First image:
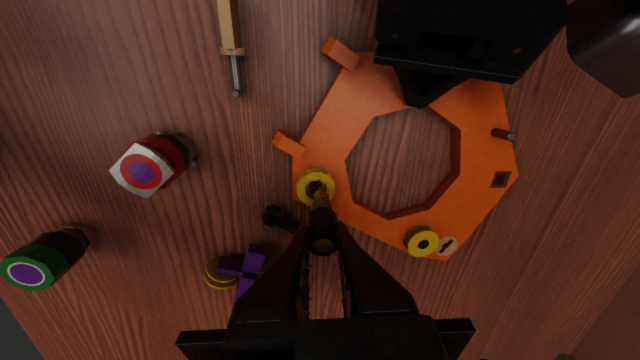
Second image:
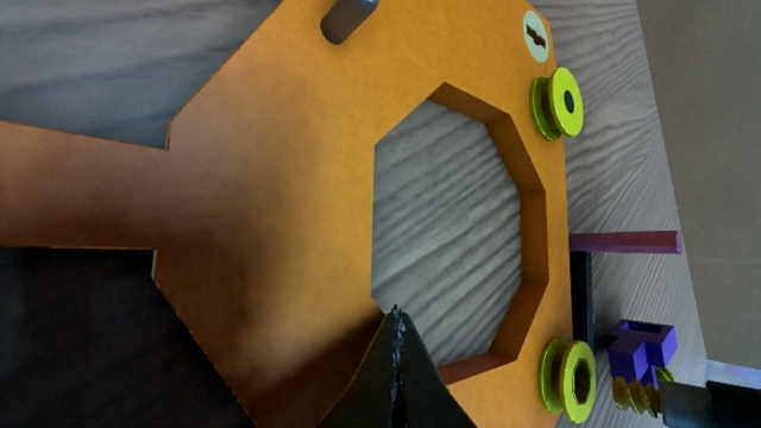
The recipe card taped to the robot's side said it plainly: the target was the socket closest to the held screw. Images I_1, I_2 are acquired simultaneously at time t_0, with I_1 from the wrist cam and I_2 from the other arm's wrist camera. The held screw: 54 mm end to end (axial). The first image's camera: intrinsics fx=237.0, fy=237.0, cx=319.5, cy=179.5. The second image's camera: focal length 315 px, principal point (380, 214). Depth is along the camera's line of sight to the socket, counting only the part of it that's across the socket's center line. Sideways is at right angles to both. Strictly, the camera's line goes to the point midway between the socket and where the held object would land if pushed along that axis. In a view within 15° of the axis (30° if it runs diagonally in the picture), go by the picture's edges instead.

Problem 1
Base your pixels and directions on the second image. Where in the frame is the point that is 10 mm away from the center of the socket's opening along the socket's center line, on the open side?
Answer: (609, 389)
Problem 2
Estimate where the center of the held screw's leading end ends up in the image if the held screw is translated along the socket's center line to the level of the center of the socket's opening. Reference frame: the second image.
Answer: (578, 380)
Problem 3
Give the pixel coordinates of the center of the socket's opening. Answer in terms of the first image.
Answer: (316, 190)
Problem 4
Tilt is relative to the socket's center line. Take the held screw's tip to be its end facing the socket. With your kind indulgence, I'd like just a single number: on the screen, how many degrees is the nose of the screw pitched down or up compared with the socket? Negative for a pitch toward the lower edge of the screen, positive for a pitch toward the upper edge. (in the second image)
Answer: -5°
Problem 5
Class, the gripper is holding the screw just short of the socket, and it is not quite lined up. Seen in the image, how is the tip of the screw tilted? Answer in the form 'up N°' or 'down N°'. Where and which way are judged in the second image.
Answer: down 5°
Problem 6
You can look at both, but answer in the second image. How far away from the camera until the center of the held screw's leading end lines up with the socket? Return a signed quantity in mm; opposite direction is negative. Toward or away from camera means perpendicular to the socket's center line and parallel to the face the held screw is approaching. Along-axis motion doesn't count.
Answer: 4.2
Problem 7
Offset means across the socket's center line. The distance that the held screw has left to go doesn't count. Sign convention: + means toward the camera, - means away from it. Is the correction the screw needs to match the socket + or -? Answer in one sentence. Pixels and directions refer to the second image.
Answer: The correction is -.
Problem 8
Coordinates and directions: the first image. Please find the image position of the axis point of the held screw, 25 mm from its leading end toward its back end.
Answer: (322, 214)
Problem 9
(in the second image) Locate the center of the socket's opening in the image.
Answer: (582, 381)
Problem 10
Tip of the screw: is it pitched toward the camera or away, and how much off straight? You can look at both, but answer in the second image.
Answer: Toward, 11°
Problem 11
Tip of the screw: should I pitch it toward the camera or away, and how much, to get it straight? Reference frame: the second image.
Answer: Away, 11°
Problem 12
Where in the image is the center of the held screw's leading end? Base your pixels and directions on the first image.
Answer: (321, 193)
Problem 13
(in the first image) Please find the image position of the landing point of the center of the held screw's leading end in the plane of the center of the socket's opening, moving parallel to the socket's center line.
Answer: (319, 187)
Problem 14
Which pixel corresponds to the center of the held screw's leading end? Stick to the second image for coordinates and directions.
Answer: (613, 391)
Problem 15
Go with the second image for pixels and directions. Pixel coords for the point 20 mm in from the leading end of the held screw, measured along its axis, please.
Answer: (680, 406)
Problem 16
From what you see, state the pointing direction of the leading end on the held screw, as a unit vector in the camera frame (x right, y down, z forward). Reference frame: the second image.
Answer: [-0.76, 0.08, 0.64]
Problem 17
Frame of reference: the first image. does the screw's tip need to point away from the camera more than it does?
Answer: yes
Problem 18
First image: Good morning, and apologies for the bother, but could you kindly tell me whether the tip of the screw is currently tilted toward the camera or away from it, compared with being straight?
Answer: Toward
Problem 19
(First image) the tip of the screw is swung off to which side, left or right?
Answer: right
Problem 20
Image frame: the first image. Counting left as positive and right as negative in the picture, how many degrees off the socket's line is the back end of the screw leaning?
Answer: 7°
